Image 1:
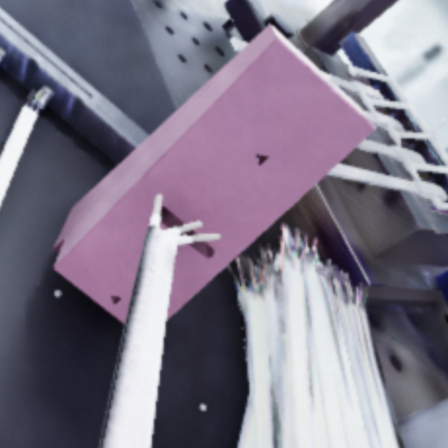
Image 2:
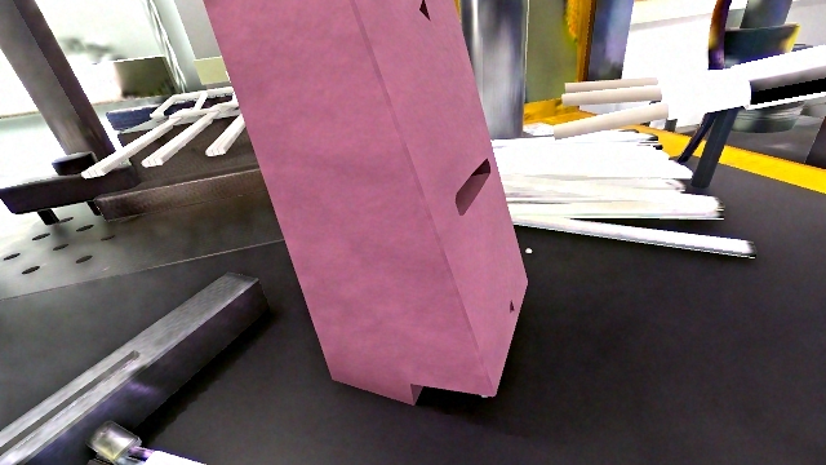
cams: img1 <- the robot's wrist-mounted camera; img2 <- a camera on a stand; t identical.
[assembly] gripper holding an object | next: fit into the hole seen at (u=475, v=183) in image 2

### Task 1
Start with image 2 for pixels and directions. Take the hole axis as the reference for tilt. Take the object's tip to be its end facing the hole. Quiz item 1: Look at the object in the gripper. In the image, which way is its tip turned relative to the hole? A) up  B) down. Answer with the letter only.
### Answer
A
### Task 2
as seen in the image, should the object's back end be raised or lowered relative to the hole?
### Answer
it should be raised.
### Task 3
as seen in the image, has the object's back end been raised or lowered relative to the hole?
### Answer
it's been lowered.
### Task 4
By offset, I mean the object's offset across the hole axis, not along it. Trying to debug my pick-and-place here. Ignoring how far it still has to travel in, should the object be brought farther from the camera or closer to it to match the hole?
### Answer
Farther
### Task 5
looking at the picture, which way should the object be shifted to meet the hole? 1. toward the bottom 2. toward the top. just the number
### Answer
1
